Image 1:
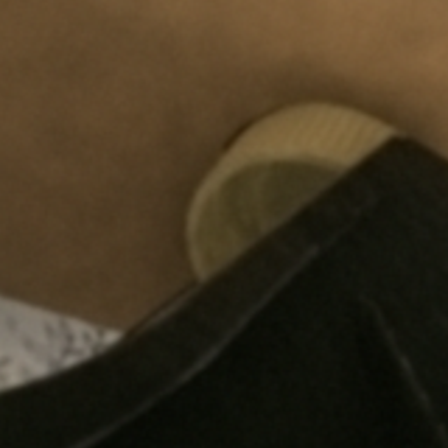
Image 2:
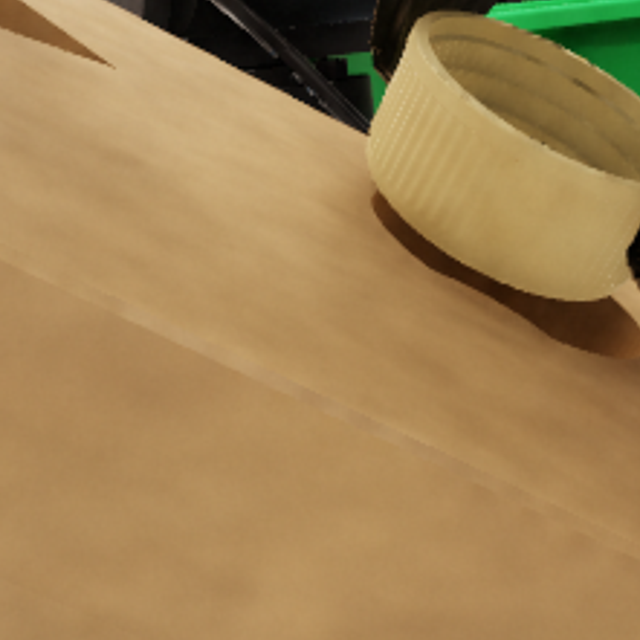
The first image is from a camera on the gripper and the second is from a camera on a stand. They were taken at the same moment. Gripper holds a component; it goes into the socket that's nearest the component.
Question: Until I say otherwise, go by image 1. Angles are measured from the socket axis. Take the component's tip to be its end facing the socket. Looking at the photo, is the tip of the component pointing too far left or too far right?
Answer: It's pointing too far right.
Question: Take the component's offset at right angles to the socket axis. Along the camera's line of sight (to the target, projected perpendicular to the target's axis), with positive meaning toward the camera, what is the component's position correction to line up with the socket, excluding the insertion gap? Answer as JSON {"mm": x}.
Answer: {"mm": -4.1}
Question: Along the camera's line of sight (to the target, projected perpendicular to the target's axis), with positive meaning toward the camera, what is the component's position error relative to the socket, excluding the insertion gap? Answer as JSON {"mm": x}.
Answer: {"mm": 4.1}
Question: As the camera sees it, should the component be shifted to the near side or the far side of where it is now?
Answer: the far side
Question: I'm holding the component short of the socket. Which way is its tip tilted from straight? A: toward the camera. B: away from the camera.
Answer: B
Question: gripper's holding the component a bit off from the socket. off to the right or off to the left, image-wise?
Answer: to the right
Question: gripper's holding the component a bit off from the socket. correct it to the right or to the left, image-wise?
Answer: to the left
